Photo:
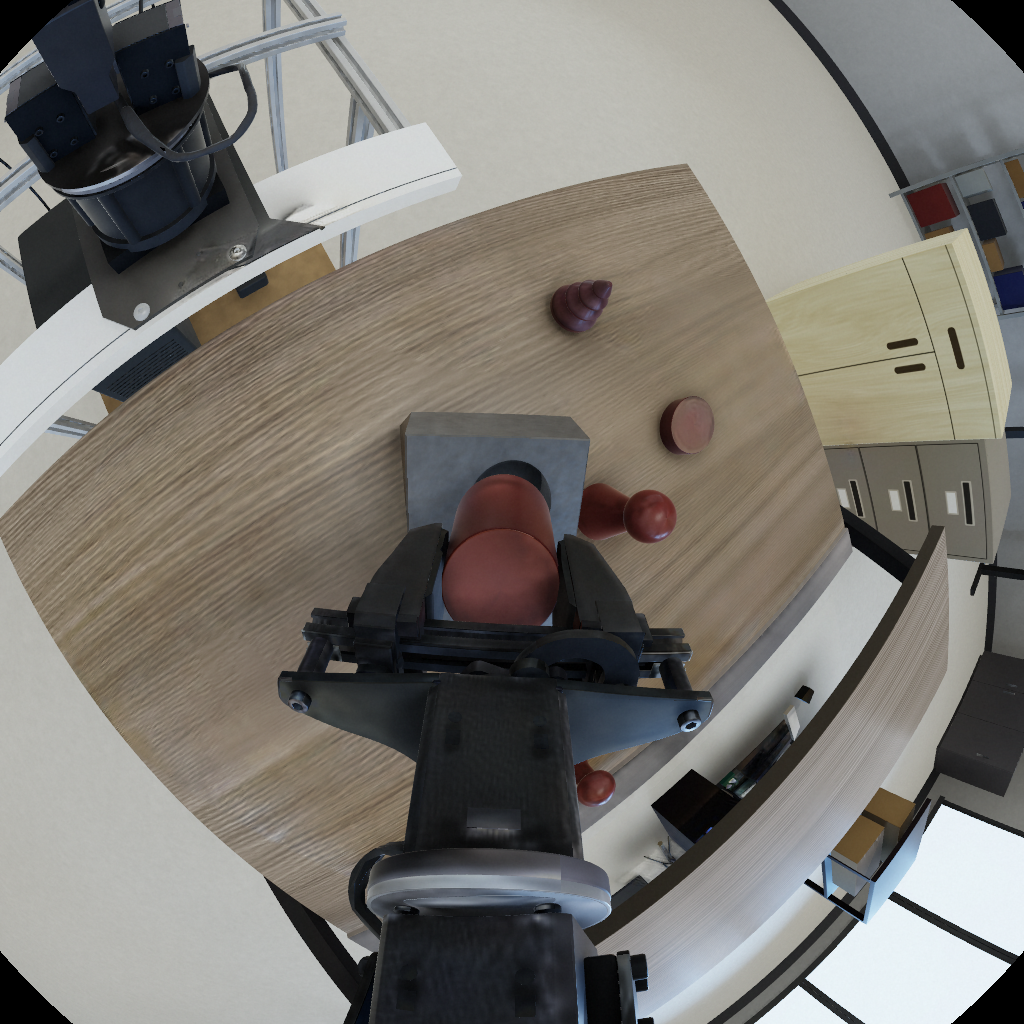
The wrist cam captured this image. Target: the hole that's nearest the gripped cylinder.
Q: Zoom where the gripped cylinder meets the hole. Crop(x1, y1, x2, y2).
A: crop(330, 360, 630, 660)
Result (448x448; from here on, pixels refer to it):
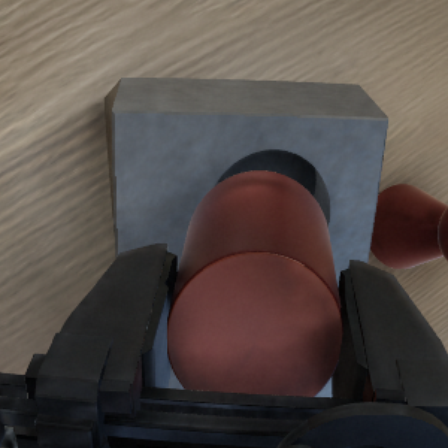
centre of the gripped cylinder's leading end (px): [257, 247]
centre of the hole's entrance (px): [268, 218]
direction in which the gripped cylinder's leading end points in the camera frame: [-0.02, -0.44, 0.90]
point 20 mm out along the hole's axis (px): [277, 251]
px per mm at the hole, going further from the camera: 3.0
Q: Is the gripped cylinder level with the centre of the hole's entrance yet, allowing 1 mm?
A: no
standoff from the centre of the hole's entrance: 29.8 mm
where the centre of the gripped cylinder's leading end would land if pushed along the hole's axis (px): [246, 197]
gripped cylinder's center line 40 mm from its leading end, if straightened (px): [279, 343]
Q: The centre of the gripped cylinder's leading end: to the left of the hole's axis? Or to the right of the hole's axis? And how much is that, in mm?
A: left, 4.8 mm
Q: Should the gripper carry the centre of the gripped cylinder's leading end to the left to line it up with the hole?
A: no
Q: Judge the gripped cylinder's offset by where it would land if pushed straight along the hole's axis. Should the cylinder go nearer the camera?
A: No
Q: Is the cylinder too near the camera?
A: Yes
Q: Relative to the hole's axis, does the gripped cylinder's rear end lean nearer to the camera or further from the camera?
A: nearer
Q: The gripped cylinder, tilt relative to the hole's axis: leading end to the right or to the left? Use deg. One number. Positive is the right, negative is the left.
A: 6
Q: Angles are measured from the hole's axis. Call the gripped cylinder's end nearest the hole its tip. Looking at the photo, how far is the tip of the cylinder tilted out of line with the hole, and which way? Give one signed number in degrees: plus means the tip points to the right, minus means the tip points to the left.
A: 6°
